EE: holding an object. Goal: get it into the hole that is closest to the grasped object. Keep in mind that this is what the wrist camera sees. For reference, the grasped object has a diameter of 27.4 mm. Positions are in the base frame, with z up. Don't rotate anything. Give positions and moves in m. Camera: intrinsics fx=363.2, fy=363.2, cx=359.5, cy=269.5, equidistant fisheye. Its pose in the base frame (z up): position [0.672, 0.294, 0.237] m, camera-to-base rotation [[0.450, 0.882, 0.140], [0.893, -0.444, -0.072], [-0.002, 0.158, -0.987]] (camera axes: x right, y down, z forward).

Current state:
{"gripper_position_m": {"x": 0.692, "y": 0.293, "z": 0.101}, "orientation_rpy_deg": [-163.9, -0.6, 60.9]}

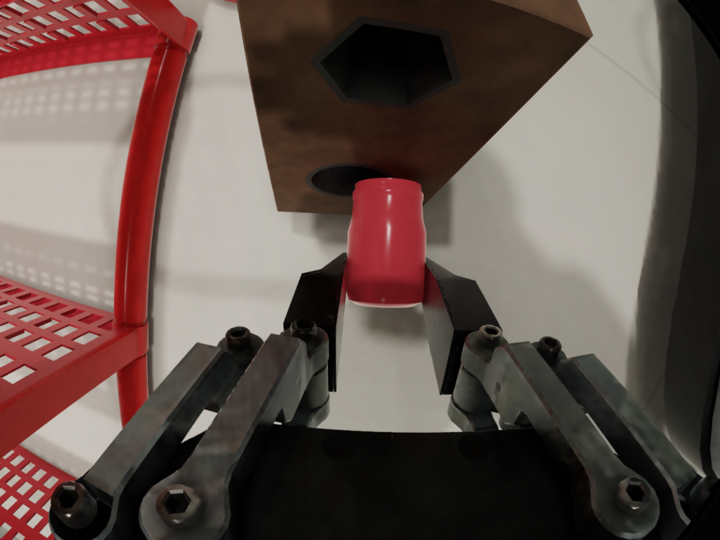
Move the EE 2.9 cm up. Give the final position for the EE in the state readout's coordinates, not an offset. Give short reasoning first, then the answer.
Now at {"x": 0.692, "y": 0.293, "z": 0.101}
Move by {"x": 0.000, "y": 0.000, "z": 0.029}
x: 0.692 + 0.000 = 0.692
y: 0.293 + 0.000 = 0.293
z: 0.101 + 0.029 = 0.130
Answer: {"x": 0.692, "y": 0.293, "z": 0.130}
